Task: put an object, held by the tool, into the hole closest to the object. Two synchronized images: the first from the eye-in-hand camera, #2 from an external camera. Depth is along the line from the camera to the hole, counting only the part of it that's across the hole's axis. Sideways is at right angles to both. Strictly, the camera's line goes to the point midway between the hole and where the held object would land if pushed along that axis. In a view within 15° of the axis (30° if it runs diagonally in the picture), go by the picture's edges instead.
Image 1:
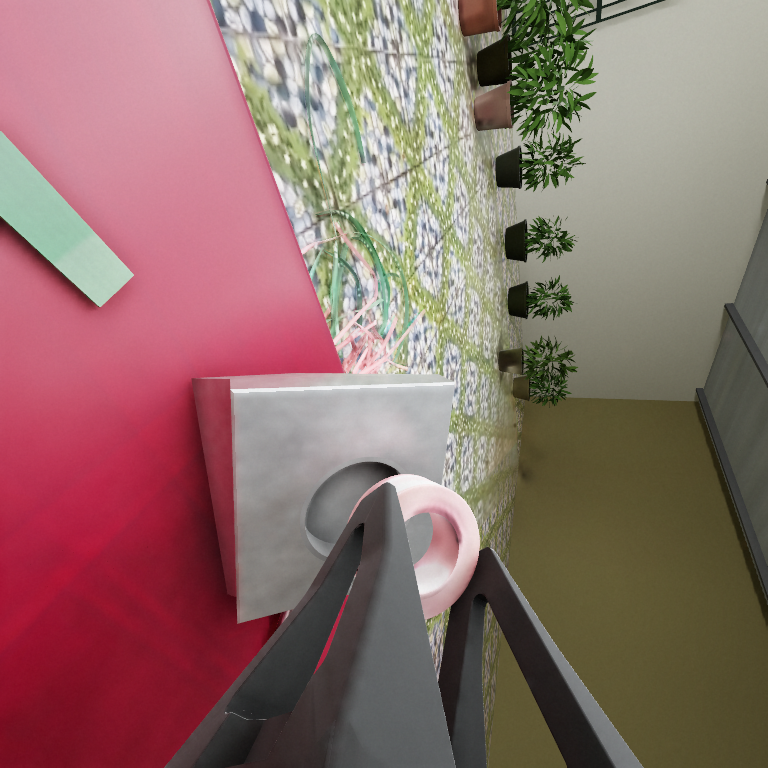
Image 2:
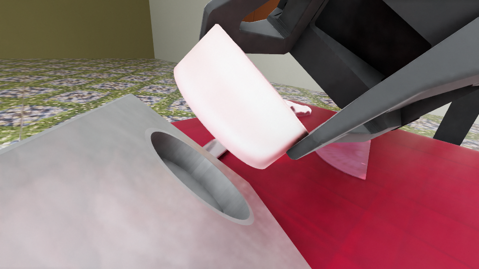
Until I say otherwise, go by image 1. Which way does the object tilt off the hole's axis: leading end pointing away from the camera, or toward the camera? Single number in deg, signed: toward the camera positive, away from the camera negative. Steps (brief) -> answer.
Leading end at [401, 533]
10 mm back along its center line: [413, 543]
If it were straight, that would be at [413, 551]
The difference has a component of 5.5 px toward the camera
At about 2.09 px/mm, that's 5.5 / 2.09 = 2.6 mm
Its back end leans asin(2.6 / 10) = 15° that way, so its leading end points away from the camera
Answer: -15
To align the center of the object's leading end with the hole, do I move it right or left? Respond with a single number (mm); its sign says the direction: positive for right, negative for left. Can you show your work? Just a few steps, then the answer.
Leading end at [401, 533], hole at [360, 512]
Gap along the axis ≈ 20.8 mm
Pushed straight in, it lands at [381, 503]
Its miss has a component of 22.0 px right
Scale that way ≈ 2.43 px/mm
Offset = 22.0 / 2.43 = 9.1 mm
Answer: -9.1
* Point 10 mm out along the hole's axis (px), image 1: [368, 526]
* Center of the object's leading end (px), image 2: [225, 116]
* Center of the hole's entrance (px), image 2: [203, 171]
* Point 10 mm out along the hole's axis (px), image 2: [221, 152]
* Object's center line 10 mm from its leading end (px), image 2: [246, 97]
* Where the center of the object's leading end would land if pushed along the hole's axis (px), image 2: [185, 161]
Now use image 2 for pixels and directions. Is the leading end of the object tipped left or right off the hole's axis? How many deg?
8° left
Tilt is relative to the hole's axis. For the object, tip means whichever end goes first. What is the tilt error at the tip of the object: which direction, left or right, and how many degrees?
Left, 8°
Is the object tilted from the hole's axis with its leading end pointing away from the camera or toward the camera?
Away
